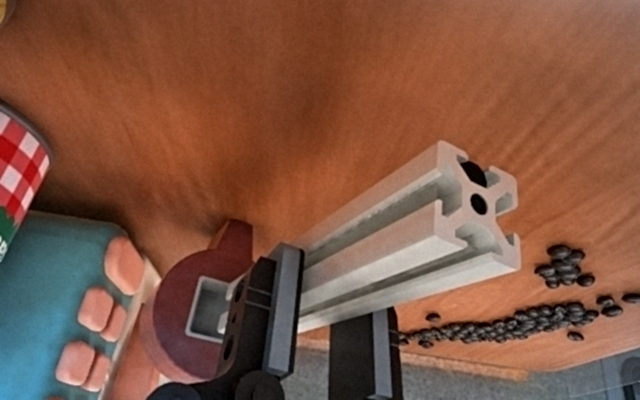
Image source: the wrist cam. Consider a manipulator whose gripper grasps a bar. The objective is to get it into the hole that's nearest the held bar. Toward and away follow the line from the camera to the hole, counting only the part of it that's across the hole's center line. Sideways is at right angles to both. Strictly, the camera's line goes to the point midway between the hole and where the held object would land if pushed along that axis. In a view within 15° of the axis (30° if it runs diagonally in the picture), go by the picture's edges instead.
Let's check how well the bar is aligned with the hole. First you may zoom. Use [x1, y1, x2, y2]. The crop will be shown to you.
[160, 160, 400, 400]
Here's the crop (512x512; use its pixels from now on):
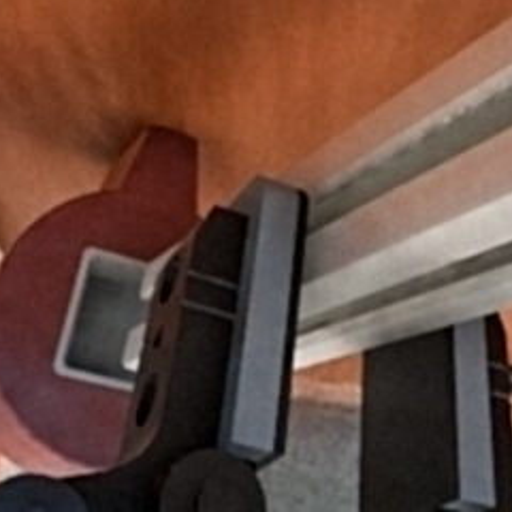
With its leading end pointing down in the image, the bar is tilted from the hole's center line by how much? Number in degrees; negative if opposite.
-1
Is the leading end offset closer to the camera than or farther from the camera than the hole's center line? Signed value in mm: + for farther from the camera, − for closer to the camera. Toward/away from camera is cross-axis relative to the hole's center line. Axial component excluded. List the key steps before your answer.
Leading end at (184, 326), hole at (131, 322)
Gap along the axis ≈ 4.5 mm
Pushed straight in, it lands at (177, 330)
Its miss has a component of 37.6 px farther from the camera
Scale that way ≈ 4.81 px/mm
Offset = 37.6 / 4.81 = 7.8 mm
Final answer: 7.8
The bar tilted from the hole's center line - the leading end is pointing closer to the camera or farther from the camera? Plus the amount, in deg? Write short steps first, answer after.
If it were straight, the bar would be seen about 23° from end-on
It's seen about 21° from end-on
Its rear end leans 23 - 21 = 2° closer to the camera, so its leading end points farther from the camera
Final answer: 2 deg farther
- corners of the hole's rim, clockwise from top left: (90, 254), (194, 283), (171, 392), (61, 366)
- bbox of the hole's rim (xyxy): [61, 254, 194, 392]
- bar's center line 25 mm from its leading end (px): (231, 304)
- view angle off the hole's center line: 20 deg
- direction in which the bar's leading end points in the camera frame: [-0.47, 0.36, 0.81]
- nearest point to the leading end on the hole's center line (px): (138, 318)
